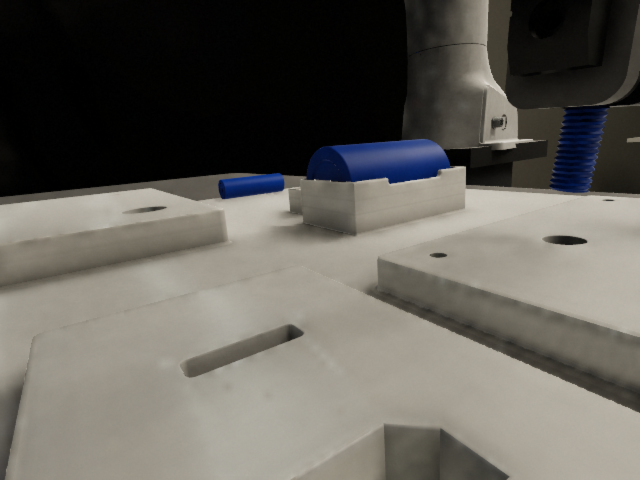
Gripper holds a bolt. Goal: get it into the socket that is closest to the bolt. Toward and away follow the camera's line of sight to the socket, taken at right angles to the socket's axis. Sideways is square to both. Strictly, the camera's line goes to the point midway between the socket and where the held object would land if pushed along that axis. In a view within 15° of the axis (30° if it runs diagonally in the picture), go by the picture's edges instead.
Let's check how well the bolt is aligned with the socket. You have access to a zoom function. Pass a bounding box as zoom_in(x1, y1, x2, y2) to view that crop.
zoom_in(420, 90, 640, 310)
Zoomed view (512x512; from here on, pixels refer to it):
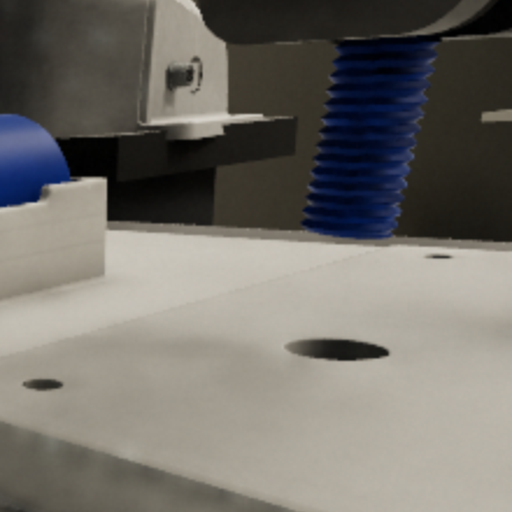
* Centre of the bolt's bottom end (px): [346, 231]
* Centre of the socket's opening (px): [335, 348]
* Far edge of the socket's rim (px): [335, 338]
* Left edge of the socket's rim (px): [284, 345]
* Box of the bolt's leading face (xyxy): [299, 223, 395, 240]
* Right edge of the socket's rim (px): [388, 351]
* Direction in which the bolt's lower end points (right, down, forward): [0.01, 0.94, 0.34]
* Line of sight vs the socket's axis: 76 degrees
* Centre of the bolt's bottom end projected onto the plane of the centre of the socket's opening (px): [335, 348]

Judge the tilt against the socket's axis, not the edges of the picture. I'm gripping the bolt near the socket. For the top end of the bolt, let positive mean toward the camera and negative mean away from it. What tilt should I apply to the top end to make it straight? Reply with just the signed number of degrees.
-3

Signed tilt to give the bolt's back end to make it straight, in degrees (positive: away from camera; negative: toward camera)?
+3°

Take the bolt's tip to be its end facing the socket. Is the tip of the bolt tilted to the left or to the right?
The tip is tilted to the left.

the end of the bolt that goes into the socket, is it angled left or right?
left
